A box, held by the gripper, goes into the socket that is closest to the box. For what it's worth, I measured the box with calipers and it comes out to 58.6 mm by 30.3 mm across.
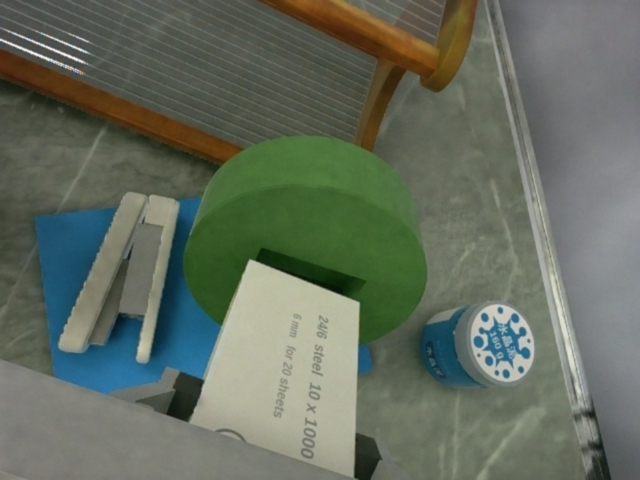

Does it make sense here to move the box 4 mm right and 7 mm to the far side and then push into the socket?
No. Swing the box's back end 4° right and 9° to the far side, pivoting on its leading end. Then make that move, and push it straight in.
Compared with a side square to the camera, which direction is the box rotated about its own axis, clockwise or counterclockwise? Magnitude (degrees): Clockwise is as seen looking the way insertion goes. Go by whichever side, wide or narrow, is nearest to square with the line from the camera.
Clockwise, 13°
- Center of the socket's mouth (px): [304, 283]
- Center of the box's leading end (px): [294, 301]
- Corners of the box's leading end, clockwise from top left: [249, 258], [360, 302], [335, 341], [231, 301]
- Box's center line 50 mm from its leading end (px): [278, 379]
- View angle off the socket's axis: 48°
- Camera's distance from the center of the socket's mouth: 26.5 cm
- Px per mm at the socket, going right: 1.8
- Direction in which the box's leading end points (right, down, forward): [0.09, -0.54, 0.83]
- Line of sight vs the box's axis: 41°
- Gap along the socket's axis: 20 mm
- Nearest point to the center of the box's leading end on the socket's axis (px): [302, 311]
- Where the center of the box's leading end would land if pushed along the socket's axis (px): [297, 273]
